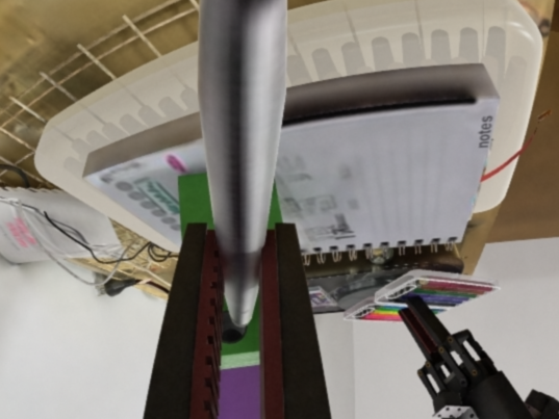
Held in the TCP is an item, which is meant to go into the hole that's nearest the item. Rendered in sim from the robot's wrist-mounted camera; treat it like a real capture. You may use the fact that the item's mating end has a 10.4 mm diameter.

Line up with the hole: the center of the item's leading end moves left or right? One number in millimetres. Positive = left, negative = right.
+4.7
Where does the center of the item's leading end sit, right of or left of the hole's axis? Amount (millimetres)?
Right, 4.7 mm
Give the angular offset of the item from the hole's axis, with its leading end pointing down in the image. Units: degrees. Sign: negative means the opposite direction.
+1
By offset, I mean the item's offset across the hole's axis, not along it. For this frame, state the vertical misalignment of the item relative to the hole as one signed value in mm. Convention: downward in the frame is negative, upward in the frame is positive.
+1.8 mm
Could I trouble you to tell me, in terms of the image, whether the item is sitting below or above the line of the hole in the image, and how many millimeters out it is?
Above, 1.8 mm
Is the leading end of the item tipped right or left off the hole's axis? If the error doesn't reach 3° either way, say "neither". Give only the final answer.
neither
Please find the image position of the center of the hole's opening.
[229, 326]
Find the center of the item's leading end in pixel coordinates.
[241, 318]
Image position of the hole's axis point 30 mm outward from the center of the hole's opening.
[228, 309]
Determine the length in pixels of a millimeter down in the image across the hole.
2.3
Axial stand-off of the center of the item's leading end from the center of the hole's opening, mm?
Unclear when looking along the axis: roughly 4 to 21 mm. A side view would settle it.
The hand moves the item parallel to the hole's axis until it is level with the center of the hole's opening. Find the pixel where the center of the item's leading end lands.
[240, 322]
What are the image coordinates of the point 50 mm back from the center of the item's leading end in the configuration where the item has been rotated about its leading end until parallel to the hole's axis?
[242, 278]
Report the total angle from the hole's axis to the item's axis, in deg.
1°
